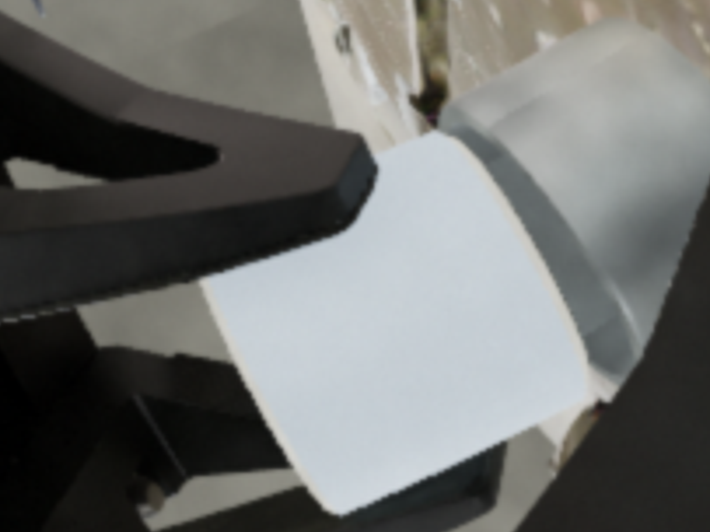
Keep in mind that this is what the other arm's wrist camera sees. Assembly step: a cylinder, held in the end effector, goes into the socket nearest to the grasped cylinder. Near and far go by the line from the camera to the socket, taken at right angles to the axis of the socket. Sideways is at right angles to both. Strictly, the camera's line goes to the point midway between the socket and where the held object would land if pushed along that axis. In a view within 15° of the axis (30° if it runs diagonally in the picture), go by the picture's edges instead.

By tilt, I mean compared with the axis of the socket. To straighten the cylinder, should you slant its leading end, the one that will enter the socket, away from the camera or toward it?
away
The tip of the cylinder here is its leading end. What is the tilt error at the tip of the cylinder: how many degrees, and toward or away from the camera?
2° toward the camera
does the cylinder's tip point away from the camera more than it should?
no
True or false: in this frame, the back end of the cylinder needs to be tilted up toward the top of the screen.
False
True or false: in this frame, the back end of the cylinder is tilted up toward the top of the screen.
True
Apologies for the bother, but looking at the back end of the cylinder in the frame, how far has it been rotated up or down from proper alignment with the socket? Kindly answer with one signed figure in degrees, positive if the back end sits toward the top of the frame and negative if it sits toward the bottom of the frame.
+6°
